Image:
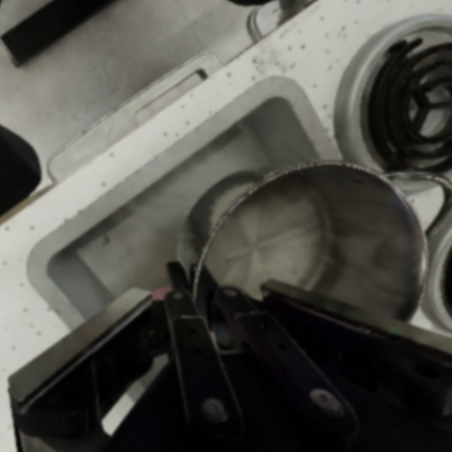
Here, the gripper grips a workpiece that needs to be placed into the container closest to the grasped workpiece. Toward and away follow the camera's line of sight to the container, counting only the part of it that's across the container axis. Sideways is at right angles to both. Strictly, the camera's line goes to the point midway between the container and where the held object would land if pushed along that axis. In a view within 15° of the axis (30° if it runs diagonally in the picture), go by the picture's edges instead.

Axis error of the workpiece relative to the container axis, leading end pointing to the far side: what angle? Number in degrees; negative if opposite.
-1
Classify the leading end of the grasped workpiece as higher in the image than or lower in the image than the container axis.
higher
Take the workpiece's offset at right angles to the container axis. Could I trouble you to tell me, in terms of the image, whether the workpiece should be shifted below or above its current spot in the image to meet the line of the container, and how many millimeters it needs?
Below, 24.2 mm
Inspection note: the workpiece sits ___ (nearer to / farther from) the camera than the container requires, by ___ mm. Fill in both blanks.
Farther from, 4.9 mm
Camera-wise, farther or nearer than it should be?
Farther
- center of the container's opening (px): (215, 257)
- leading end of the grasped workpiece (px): (253, 247)
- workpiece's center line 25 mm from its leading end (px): (273, 260)
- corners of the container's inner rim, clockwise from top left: (37, 266), (281, 88), (371, 250), (157, 405)
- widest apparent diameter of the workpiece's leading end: 145 px
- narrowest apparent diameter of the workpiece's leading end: 128 px
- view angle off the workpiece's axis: 34°
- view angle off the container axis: 30°
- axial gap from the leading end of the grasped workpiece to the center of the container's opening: 22.5 mm
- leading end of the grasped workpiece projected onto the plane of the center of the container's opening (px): (238, 237)
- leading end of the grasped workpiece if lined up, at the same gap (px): (226, 269)
